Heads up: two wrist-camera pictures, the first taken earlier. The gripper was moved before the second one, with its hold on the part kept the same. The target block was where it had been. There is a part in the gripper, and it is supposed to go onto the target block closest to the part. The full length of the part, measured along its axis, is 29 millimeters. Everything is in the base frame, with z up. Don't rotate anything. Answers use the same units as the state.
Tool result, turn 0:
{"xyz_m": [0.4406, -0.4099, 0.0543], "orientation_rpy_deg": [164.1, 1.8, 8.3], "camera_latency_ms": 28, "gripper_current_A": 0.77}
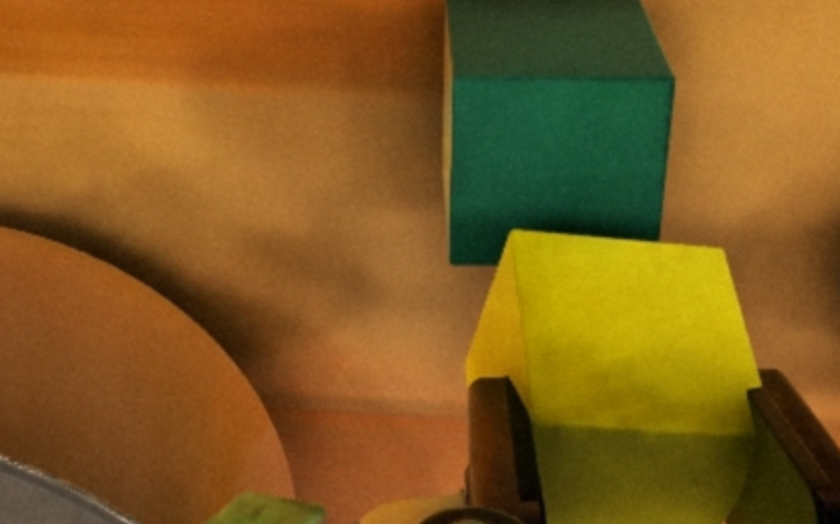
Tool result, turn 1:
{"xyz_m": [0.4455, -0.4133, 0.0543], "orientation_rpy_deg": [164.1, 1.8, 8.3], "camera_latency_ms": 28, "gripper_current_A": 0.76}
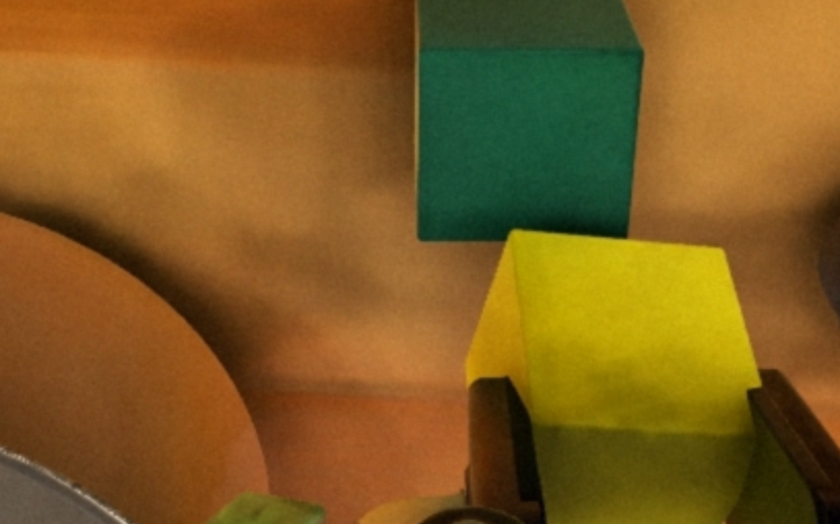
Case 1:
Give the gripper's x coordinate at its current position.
0.4455

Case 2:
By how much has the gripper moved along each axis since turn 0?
[0.0049, -0.0034, 0.0000]
